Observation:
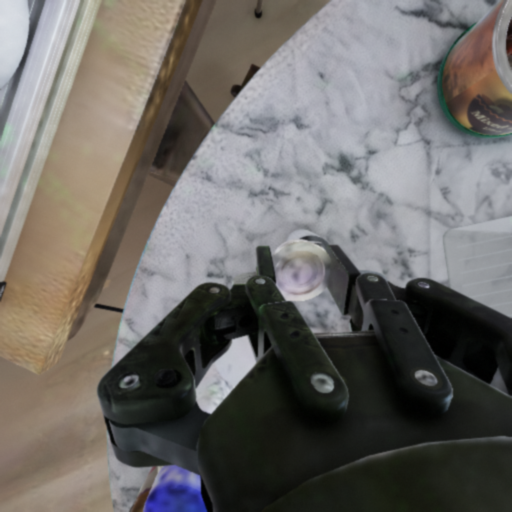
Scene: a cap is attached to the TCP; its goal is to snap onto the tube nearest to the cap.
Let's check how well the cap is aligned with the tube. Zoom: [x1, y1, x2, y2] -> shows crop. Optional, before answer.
[210, 200, 360, 350]
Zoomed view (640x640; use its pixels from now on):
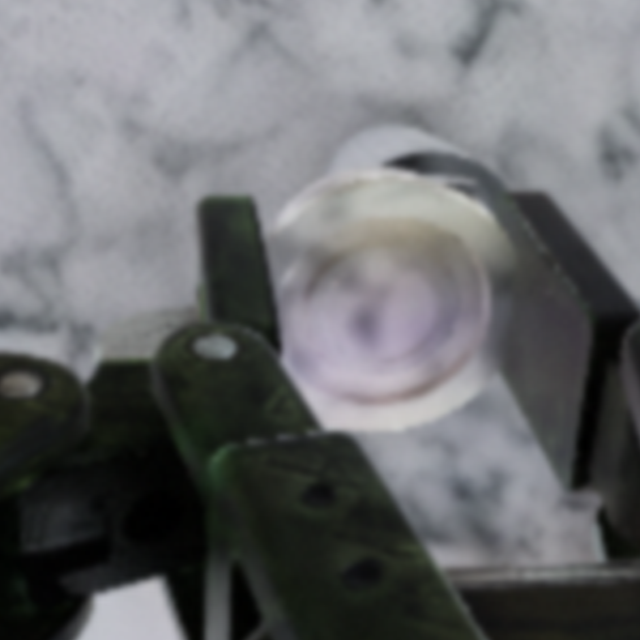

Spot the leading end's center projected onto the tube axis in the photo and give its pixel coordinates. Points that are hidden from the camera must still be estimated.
(447, 272)

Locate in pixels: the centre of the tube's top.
(439, 262)

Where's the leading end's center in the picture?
(368, 265)

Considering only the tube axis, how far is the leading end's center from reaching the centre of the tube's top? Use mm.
Can't tell exactly from nearly end-on: probably 0 to 19 mm. A side view would settle it.

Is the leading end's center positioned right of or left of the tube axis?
Left

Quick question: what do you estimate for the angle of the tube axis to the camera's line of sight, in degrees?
11

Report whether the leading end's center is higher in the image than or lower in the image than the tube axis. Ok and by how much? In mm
1 mm higher

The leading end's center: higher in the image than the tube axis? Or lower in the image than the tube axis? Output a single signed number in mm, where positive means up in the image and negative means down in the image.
1

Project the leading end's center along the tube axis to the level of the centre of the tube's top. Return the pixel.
(364, 255)

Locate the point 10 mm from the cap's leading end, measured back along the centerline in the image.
(379, 303)

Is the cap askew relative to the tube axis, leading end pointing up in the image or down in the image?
Up
